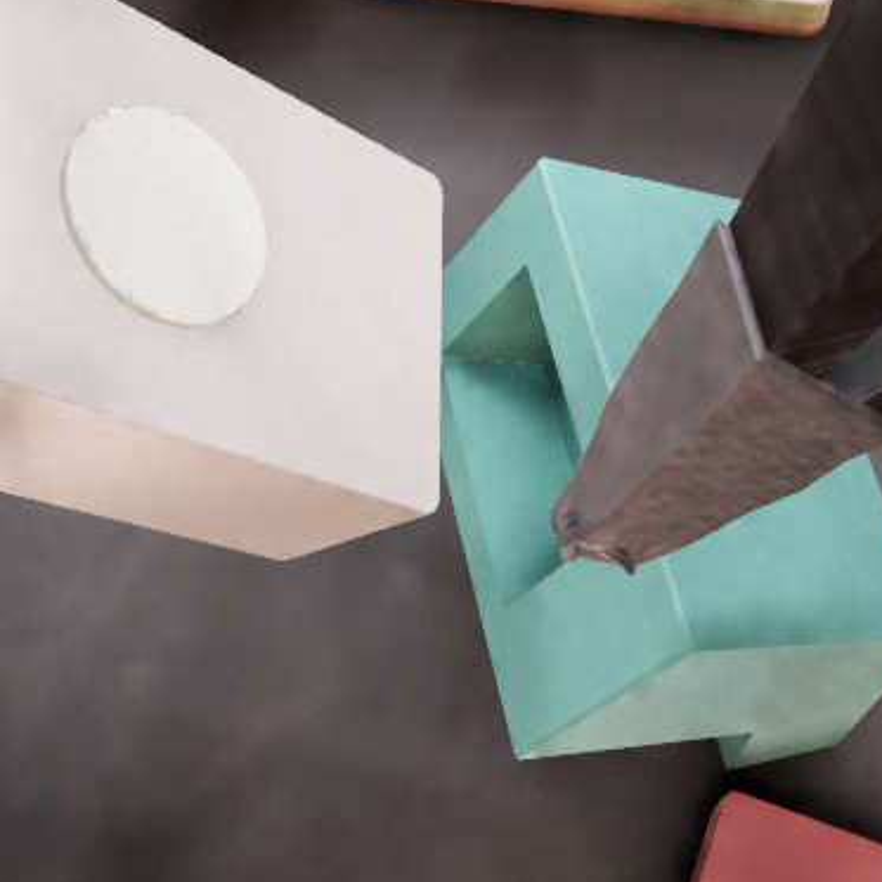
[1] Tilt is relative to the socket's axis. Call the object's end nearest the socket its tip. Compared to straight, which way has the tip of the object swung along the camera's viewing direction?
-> Away from the camera
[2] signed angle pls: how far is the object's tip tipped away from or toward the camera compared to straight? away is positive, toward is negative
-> +9.1°
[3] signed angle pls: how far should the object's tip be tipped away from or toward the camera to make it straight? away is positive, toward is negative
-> -9.1°
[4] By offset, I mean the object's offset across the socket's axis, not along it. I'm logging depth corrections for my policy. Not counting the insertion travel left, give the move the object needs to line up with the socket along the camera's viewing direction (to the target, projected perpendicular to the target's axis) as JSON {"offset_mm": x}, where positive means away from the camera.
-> {"offset_mm": 15.7}
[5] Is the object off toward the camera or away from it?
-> toward
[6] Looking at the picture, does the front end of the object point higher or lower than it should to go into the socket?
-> lower
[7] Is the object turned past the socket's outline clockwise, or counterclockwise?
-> clockwise
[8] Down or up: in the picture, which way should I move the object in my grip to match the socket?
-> down
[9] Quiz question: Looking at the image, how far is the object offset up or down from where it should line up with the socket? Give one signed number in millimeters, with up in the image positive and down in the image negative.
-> +5.8 mm
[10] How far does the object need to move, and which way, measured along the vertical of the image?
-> 5.8 mm toward the bottom
